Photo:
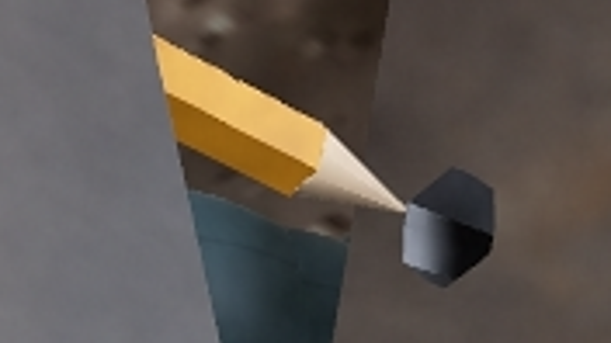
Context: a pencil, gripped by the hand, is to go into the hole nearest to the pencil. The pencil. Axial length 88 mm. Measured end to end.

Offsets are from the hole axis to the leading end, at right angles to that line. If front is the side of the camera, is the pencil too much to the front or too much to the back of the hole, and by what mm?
Too much to the back, 2 mm.
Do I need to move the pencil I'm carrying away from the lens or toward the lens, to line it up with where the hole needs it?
I need to move it toward the lens.
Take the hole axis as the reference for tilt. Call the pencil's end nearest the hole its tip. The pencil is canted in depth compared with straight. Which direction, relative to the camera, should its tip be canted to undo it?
Away from the camera
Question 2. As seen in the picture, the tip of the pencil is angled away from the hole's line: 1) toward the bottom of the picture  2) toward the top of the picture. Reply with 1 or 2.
1
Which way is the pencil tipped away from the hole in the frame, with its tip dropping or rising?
dropping
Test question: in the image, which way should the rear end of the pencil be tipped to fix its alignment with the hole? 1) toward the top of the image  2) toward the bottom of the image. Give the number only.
2
